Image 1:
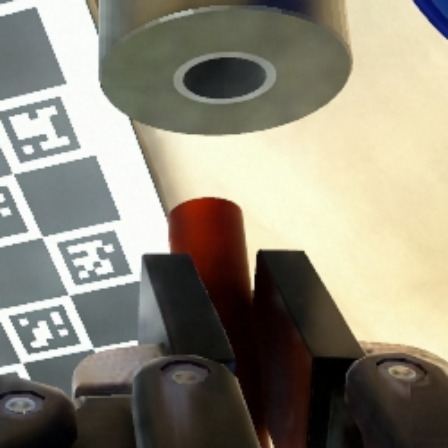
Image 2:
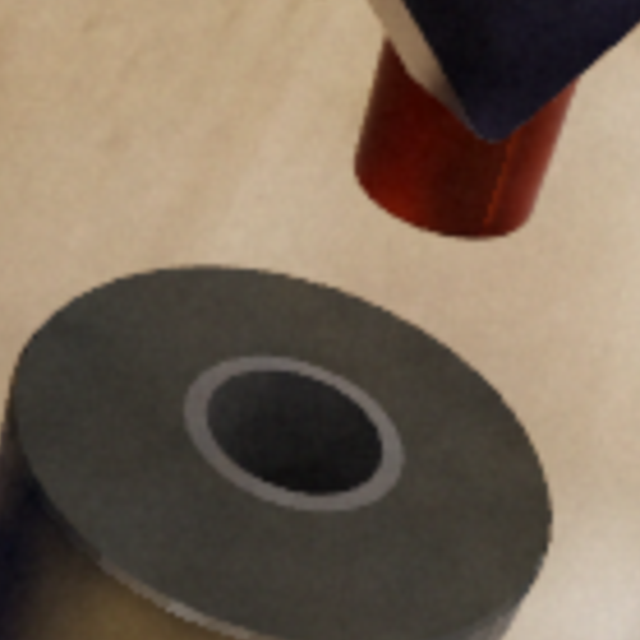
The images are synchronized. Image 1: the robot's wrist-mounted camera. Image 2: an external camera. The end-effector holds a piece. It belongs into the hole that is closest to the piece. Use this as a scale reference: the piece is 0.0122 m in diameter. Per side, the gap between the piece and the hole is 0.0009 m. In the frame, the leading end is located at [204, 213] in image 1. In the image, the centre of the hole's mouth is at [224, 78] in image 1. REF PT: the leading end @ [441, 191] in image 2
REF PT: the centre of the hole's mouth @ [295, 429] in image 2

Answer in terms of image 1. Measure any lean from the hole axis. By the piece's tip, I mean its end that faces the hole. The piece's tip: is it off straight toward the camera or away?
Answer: Away, by 4°.

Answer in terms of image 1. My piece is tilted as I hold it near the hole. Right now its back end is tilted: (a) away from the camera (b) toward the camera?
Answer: b

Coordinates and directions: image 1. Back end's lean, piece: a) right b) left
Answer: a

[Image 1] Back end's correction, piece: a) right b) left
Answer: b

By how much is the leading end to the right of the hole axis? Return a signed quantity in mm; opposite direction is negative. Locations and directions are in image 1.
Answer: -4

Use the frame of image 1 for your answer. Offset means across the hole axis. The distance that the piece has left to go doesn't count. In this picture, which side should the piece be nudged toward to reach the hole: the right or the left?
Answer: It should be nudged toward the right.
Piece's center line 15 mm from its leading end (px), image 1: [212, 299]
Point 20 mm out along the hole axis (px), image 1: [230, 185]
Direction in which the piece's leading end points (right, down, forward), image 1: [-0.03, -0.86, 0.50]
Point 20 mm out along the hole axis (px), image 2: [375, 213]
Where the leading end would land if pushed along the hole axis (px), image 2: [332, 466]
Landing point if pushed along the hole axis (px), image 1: [198, 80]

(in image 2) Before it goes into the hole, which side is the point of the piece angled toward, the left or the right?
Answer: It's angled toward the right.

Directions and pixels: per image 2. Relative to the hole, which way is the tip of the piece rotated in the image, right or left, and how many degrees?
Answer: Right, 4 degrees
